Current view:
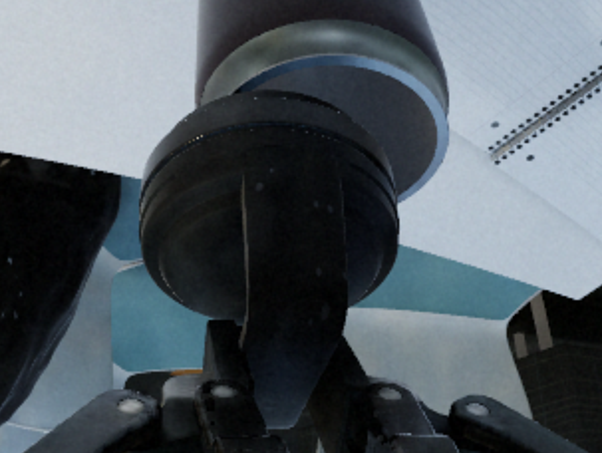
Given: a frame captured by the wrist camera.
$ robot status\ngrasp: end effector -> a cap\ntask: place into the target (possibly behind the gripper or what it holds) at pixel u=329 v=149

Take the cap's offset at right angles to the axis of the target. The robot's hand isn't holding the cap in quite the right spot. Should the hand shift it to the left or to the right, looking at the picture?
It should shift it to the right.
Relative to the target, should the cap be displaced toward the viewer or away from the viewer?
Toward the viewer
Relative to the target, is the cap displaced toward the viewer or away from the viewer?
Away from the viewer
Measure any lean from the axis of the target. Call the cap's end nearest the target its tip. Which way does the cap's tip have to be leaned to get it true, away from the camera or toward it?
Toward
